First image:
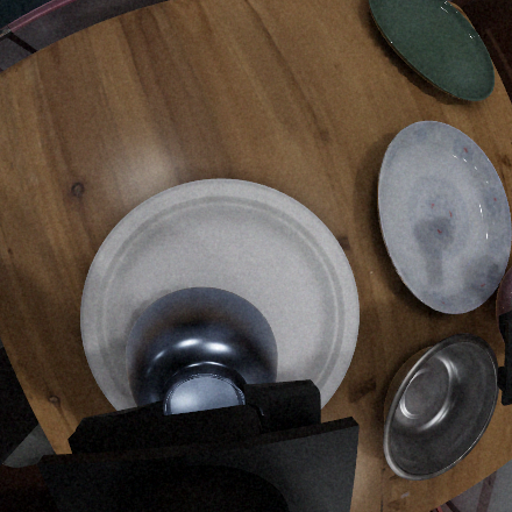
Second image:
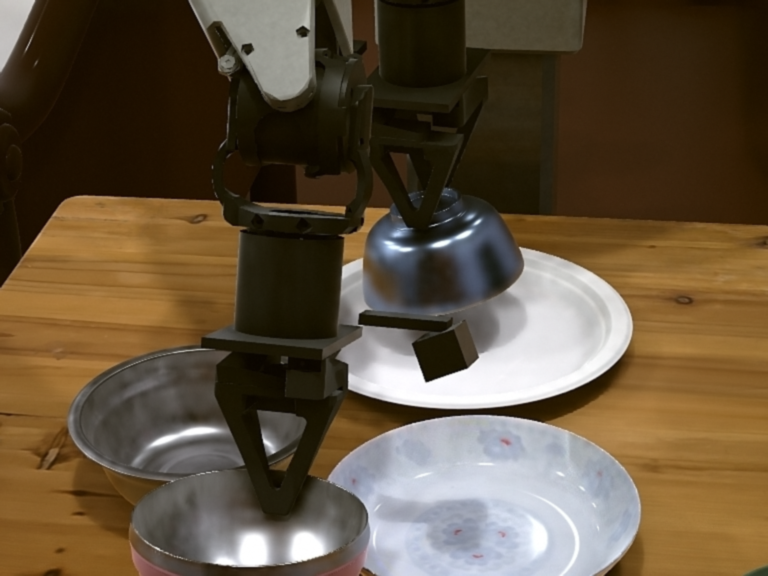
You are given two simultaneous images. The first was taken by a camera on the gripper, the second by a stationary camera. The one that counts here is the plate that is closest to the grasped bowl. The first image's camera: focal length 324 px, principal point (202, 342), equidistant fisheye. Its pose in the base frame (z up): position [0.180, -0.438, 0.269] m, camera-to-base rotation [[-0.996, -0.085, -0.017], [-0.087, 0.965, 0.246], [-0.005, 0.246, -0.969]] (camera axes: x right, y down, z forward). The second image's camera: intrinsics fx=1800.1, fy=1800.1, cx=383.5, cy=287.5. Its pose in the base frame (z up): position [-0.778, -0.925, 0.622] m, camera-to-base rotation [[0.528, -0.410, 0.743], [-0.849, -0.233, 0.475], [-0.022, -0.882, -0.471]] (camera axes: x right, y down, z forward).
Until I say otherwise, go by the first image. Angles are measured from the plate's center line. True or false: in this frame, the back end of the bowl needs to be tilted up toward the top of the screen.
True

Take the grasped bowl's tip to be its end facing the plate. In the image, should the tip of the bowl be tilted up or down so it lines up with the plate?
down

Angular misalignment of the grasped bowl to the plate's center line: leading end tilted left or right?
Left

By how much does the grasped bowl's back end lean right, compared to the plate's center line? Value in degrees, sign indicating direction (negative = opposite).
2

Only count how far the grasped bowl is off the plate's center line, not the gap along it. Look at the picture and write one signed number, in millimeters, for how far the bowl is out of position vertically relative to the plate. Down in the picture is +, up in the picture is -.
+21 mm

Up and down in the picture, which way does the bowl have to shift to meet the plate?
Up

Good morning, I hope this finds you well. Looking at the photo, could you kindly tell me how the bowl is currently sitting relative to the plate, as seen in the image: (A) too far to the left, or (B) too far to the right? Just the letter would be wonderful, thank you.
A

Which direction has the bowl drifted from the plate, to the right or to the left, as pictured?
It has drifted to the left.
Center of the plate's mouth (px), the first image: (224, 327)
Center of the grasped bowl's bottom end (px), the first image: (201, 359)
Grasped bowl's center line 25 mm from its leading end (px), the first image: (202, 377)
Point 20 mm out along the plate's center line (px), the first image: (225, 333)
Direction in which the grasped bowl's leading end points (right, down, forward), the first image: [-0.03, -0.44, 0.90]
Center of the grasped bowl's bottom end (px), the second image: (443, 280)
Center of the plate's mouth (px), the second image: (460, 318)
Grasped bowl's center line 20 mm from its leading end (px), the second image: (437, 254)
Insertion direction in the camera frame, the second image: [0.02, 0.88, 0.47]
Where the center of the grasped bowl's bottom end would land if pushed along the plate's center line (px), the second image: (444, 301)
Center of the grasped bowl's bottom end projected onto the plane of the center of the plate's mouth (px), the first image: (201, 353)

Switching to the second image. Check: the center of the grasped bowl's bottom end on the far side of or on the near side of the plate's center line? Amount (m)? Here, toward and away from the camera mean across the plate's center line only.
0.025 m to the far side

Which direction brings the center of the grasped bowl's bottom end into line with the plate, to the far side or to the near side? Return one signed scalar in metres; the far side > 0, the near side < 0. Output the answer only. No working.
-0.025
